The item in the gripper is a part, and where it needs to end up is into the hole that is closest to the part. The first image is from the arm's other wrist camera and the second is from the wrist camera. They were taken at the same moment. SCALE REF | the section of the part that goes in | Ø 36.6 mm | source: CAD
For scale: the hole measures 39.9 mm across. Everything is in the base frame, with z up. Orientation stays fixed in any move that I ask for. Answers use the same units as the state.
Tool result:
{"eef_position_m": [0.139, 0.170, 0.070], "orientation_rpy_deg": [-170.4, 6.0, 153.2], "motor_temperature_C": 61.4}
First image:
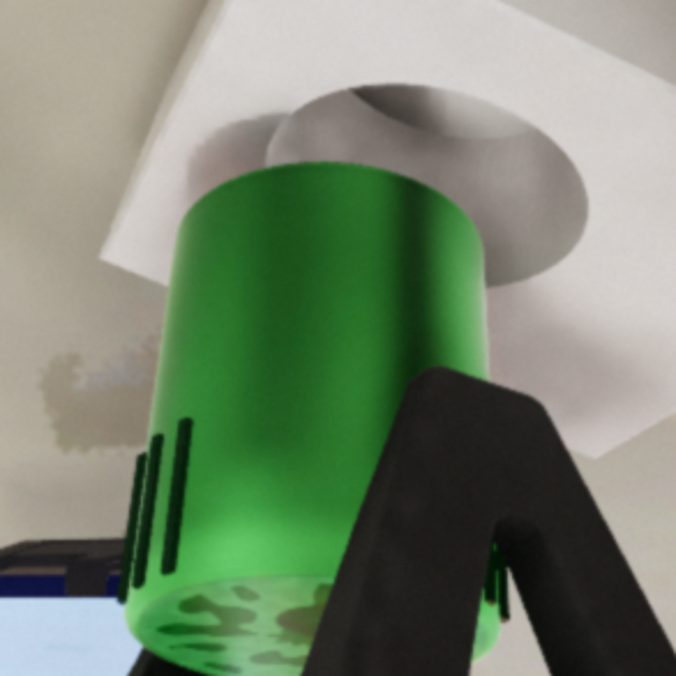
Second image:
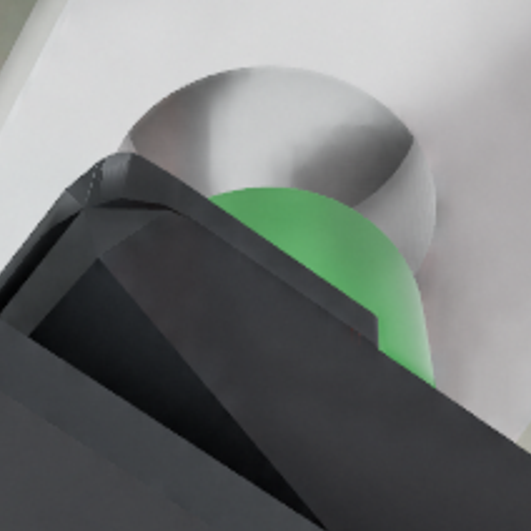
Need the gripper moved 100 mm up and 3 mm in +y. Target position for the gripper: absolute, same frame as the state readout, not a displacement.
[0.139, 0.173, 0.170]
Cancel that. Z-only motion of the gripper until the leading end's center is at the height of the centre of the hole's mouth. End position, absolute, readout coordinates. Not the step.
[0.139, 0.170, 0.059]
